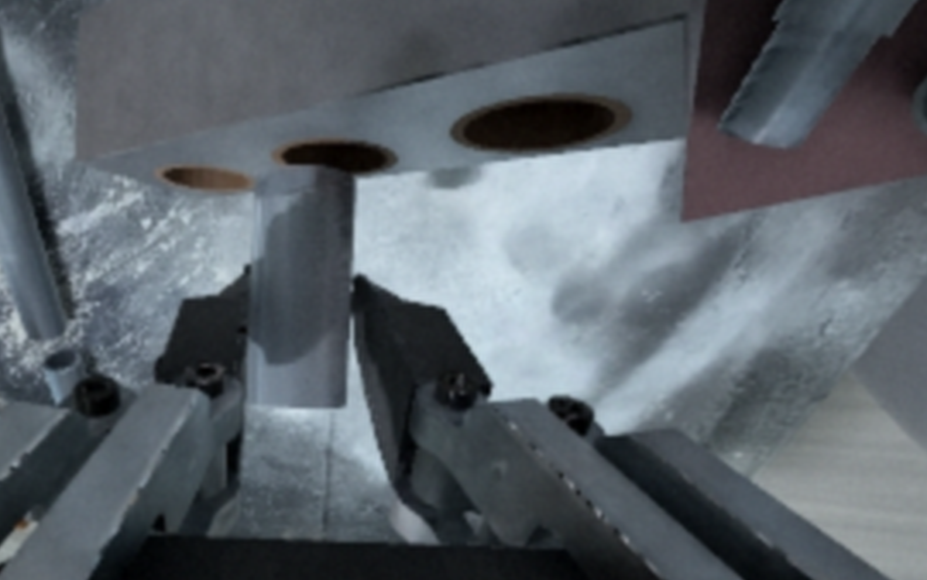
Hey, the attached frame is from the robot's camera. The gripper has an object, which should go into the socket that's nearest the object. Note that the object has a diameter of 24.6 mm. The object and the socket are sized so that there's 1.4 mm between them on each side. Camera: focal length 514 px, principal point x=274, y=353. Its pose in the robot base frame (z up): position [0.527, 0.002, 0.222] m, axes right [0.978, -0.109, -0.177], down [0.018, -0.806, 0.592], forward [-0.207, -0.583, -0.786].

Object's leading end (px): x=305, y=183
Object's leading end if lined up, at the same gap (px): x=331, y=194
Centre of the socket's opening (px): x=333, y=159
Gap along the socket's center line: 9 mm
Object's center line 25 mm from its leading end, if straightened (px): x=298, y=287
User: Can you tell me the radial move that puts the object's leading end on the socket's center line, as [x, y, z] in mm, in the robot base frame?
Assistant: [5.2, -6.1, -9.0]
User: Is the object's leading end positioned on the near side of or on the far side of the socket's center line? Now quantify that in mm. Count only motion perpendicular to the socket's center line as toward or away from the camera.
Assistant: Unclear from this view: somewhere between 18 mm to the near side and 5 mm to the near side. I'd look again from closer, or from another side.
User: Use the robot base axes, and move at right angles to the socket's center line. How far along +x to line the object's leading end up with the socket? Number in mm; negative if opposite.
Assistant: 5
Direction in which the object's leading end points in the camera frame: [0.04, -1.00, 0.00]
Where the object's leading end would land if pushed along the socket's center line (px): x=307, y=146
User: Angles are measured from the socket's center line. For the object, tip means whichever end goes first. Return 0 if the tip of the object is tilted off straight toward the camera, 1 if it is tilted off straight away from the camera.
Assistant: 1
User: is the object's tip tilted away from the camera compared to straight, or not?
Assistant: yes
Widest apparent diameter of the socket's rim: 107 px
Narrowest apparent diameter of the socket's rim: 32 px
